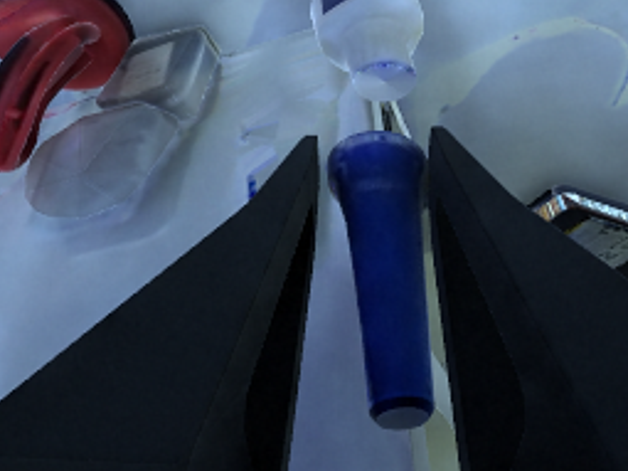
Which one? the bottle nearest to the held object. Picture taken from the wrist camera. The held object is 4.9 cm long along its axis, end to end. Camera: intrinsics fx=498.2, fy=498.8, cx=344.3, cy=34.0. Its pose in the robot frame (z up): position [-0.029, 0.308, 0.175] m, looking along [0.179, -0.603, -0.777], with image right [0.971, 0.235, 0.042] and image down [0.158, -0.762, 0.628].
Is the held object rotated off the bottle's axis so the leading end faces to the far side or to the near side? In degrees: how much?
Far side, 6°
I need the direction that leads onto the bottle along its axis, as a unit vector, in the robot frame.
[0.00, 0.00, -1.00]
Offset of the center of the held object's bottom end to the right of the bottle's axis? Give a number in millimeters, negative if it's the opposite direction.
-4.7
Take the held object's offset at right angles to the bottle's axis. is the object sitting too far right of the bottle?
no
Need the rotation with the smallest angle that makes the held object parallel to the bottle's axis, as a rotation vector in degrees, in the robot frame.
[6, 2, 0]
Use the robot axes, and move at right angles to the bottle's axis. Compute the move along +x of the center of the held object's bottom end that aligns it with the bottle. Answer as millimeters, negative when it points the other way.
5.9
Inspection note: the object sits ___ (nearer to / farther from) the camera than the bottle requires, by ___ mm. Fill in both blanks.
Nearer to, 4.4 mm
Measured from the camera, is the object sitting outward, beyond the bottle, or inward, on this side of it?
Inward
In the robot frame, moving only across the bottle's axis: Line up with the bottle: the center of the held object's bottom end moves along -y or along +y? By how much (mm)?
-y, 2.4 mm
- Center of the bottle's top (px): (384, 81)
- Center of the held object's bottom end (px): (376, 163)
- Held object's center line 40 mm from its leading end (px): (397, 355)
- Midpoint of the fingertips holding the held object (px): (373, 152)
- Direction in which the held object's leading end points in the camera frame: [-0.03, -0.55, 0.84]
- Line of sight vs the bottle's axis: 45°
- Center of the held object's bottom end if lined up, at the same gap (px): (398, 172)
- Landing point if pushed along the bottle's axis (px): (366, 72)
